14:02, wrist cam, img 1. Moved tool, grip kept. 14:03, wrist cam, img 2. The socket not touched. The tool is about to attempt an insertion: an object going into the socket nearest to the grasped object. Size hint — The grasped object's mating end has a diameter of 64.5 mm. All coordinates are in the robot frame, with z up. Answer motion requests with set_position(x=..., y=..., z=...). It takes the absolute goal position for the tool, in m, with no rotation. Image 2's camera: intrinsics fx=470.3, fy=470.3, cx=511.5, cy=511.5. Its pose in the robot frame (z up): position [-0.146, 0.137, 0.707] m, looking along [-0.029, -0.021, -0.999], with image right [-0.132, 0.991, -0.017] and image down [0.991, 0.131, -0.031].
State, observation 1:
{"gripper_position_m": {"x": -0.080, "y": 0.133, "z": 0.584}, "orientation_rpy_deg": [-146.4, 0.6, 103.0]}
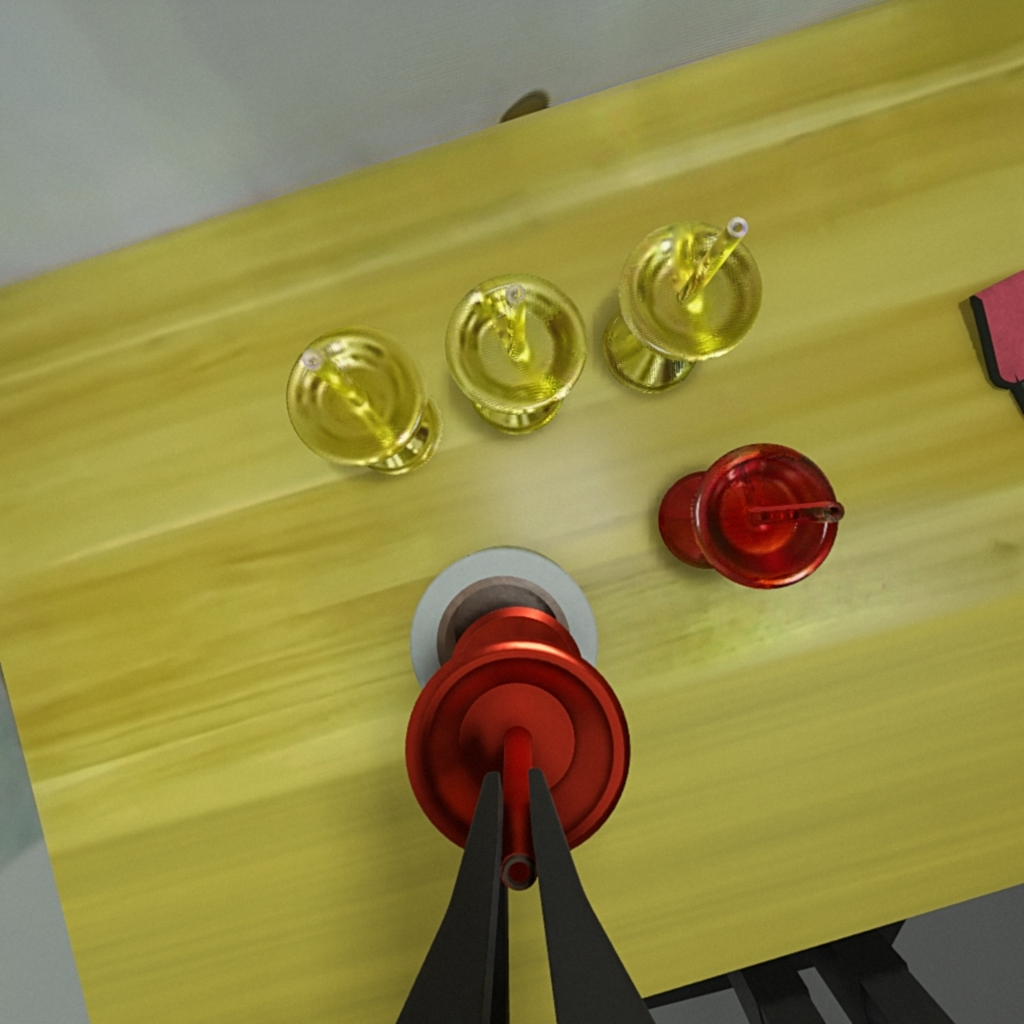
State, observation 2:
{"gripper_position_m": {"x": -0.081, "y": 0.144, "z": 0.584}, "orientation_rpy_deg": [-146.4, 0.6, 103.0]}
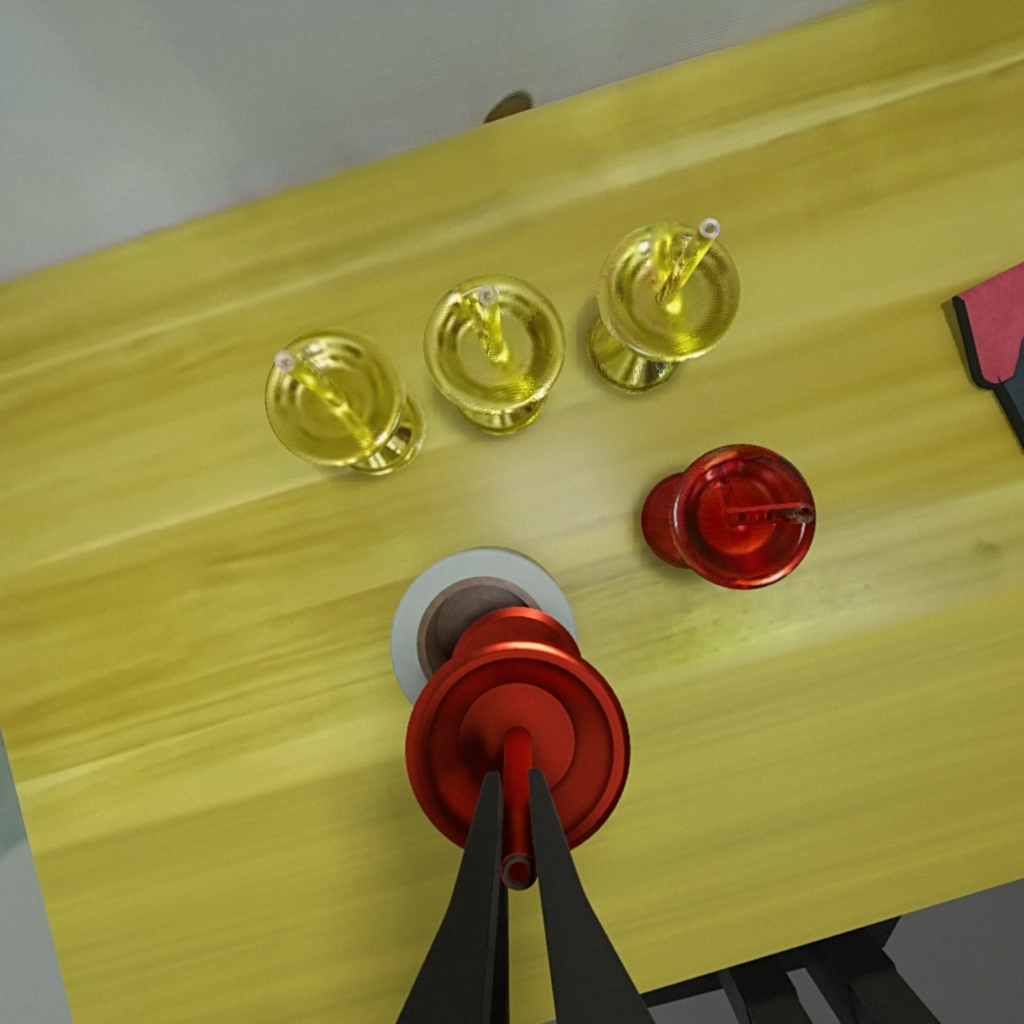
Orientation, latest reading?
[-146.4, 0.6, 103.0]
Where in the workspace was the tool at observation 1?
{"x": -0.080, "y": 0.133, "z": 0.584}
